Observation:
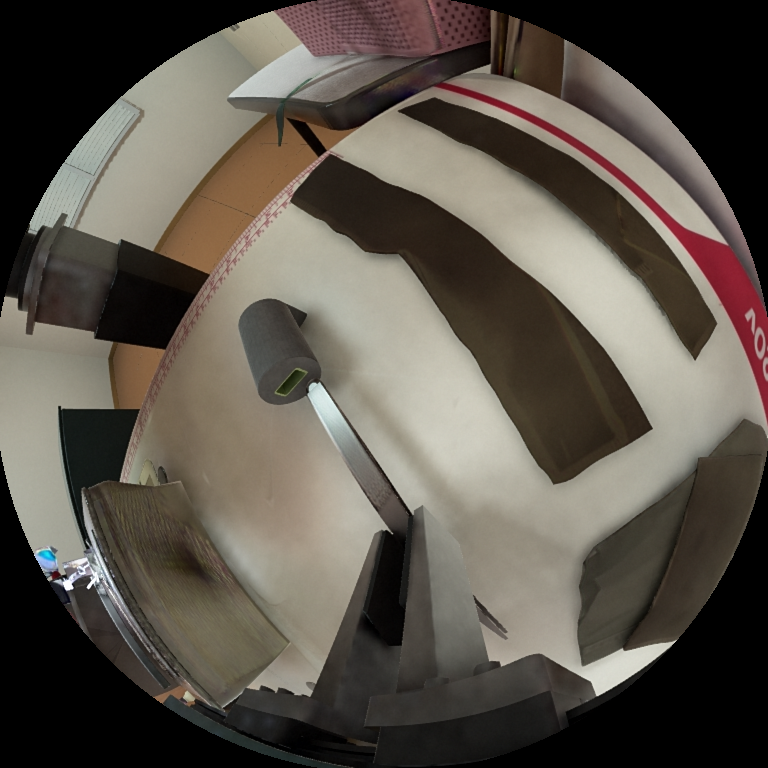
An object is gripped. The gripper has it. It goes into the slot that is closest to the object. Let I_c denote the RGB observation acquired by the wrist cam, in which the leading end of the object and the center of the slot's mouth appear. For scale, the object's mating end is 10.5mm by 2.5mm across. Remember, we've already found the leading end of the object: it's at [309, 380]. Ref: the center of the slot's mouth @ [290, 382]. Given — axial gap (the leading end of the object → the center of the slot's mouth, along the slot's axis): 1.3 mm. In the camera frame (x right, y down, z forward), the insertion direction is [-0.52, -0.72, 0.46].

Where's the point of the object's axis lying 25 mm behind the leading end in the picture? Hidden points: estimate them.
[338, 426]
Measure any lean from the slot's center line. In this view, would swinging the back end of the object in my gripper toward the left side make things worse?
No
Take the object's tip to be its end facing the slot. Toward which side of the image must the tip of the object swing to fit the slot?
Right
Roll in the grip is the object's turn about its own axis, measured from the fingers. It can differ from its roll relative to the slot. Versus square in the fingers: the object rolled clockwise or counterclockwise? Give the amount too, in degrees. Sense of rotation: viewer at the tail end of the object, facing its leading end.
counterclockwise, 1 degree
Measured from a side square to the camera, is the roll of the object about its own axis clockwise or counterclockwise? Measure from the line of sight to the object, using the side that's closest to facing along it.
counterclockwise
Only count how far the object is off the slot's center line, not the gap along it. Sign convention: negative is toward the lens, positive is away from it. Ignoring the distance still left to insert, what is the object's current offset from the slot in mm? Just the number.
3.3
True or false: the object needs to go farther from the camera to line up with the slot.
False
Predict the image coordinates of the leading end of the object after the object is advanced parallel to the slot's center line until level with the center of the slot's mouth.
[308, 378]
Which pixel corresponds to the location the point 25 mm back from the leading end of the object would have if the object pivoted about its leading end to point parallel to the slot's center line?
[333, 425]
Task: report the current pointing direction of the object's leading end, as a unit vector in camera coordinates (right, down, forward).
[-0.57, -0.76, 0.32]
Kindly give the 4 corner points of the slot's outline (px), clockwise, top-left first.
[295, 369], [306, 373], [286, 395], [275, 392]
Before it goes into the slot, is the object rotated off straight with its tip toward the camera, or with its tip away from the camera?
It's rotated with its tip toward the camera.
